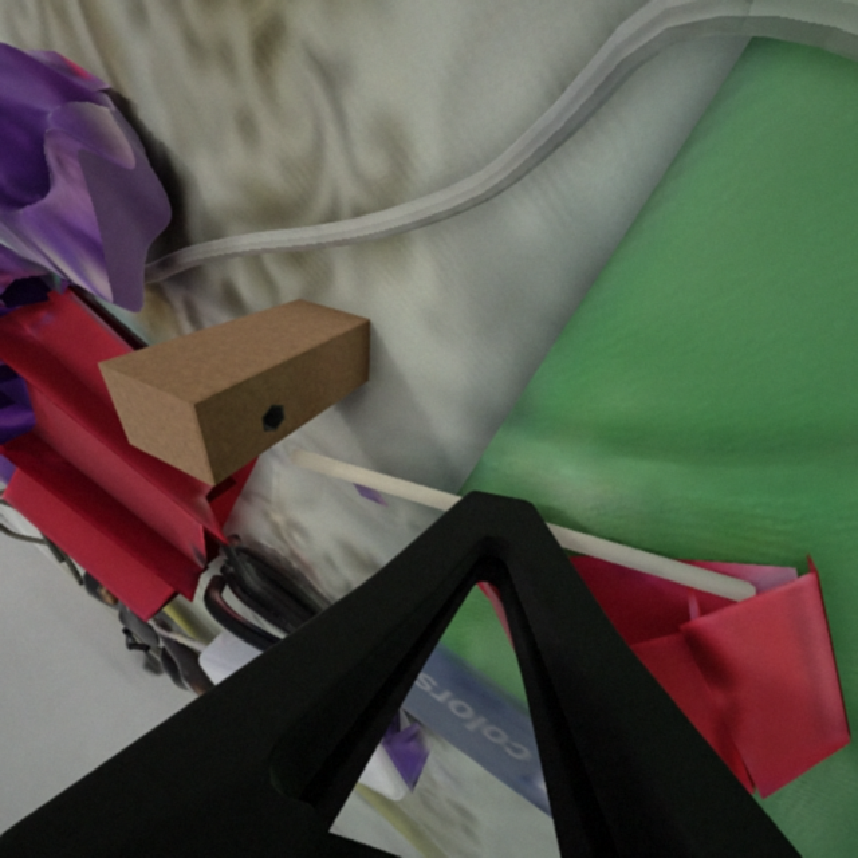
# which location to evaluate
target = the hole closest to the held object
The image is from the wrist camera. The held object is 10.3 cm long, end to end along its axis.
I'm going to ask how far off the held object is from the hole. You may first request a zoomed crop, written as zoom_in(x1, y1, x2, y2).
zoom_in(230, 370, 370, 510)
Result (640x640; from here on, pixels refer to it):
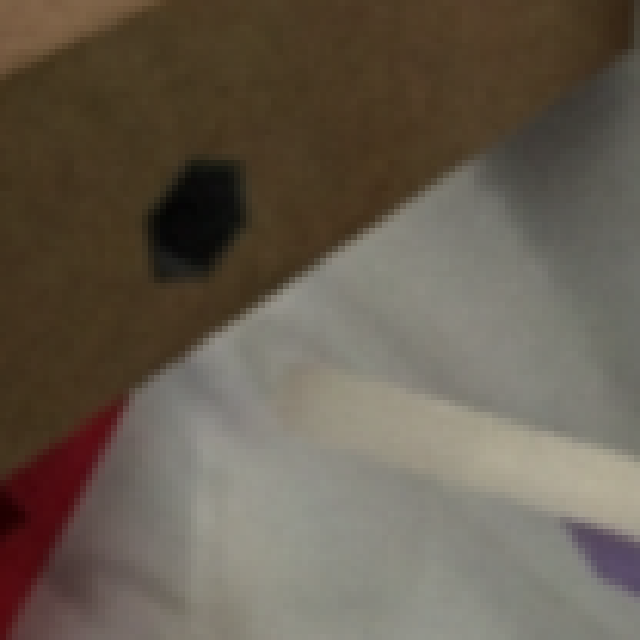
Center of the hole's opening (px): [198, 220]
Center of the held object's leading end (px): [289, 393]
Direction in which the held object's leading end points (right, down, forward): [-0.94, -0.24, 0.25]
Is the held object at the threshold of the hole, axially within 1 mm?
Yes
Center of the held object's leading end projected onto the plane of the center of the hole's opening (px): [280, 389]
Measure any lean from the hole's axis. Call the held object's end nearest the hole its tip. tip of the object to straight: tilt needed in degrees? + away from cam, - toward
+2°
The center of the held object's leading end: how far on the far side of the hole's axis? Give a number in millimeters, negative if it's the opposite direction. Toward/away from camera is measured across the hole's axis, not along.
12.8
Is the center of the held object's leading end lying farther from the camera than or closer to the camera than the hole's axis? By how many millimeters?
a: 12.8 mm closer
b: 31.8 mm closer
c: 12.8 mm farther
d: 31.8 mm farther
c
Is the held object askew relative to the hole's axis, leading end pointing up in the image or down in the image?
Down
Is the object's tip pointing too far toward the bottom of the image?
Yes
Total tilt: 6°
